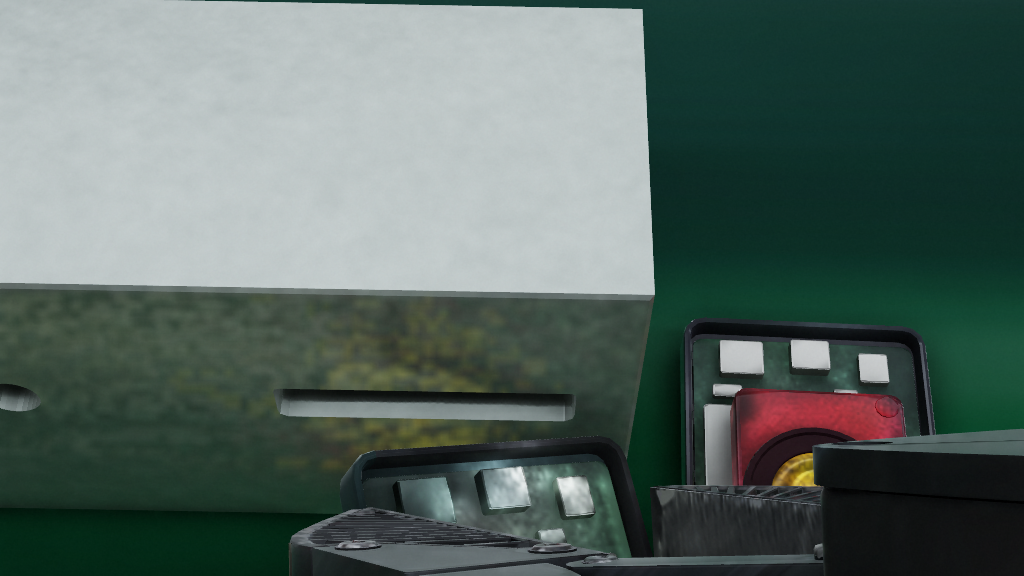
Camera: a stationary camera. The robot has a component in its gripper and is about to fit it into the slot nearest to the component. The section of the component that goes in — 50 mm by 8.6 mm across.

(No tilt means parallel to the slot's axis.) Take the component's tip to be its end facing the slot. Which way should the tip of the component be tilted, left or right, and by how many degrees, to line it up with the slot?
Right, 14 degrees

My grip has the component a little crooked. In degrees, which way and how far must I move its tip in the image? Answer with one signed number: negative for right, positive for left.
-14°

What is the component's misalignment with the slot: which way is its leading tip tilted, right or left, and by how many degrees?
Left, 14 degrees

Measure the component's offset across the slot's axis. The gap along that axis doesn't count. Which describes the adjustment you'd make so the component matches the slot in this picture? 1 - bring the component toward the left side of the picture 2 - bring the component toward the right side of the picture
1

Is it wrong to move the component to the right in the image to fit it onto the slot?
Yes

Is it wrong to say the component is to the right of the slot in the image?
No

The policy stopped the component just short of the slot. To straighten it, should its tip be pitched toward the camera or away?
Its tip should be pitched away from the camera.

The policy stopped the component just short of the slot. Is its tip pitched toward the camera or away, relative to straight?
Its tip is pitched toward the camera.

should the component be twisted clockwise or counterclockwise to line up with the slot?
counterclockwise

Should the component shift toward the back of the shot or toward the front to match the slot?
Toward the back
